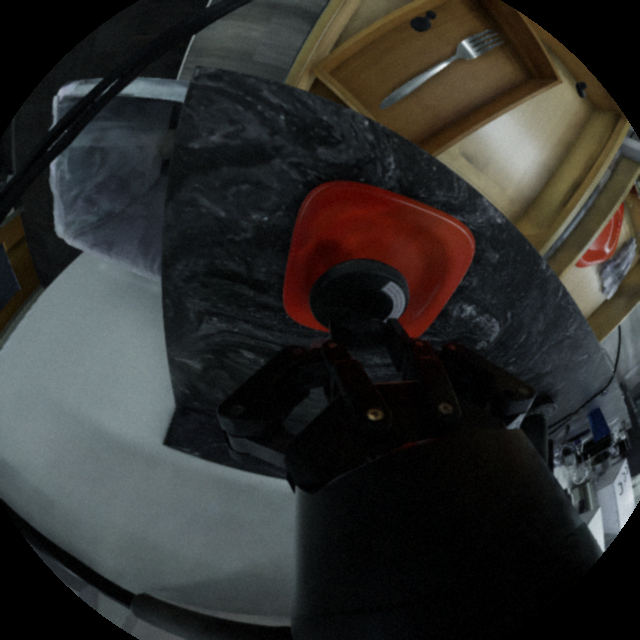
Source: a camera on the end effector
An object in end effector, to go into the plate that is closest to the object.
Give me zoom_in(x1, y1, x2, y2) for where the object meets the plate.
zoom_in(210, 100, 540, 430)
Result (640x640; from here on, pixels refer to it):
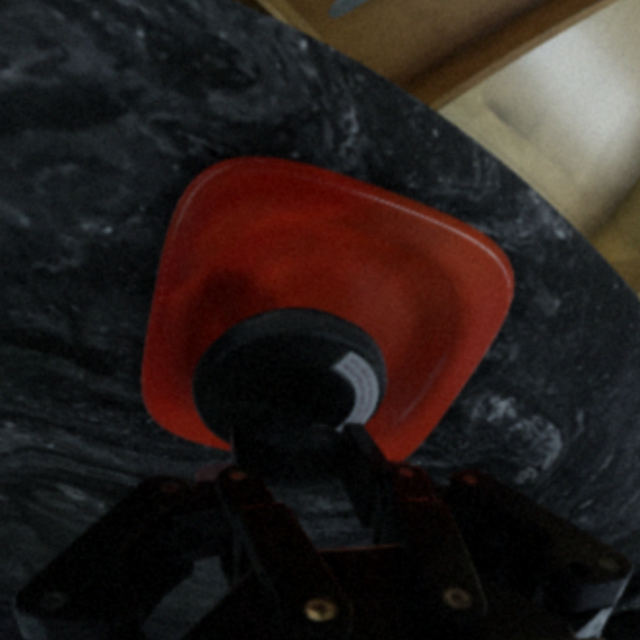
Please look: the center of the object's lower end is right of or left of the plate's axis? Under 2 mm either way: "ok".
Left
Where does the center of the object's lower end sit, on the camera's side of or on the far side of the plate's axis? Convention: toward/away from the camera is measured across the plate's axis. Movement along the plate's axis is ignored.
Camera's side
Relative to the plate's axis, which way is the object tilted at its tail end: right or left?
Right
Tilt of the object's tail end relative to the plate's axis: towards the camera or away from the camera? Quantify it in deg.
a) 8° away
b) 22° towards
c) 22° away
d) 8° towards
a
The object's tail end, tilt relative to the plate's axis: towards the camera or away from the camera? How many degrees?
Away, 8°
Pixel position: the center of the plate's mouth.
(322, 353)
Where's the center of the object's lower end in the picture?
(288, 373)
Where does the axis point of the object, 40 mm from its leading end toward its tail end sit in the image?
(300, 457)
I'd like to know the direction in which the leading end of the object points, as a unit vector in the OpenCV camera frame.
[-0.01, -0.79, 0.61]
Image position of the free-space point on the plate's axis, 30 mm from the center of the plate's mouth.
(329, 399)
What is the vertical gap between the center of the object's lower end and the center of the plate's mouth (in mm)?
20.1 mm
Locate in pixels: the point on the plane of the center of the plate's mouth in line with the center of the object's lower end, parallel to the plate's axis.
(285, 343)
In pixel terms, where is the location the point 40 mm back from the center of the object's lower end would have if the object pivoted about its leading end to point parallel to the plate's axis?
(292, 447)
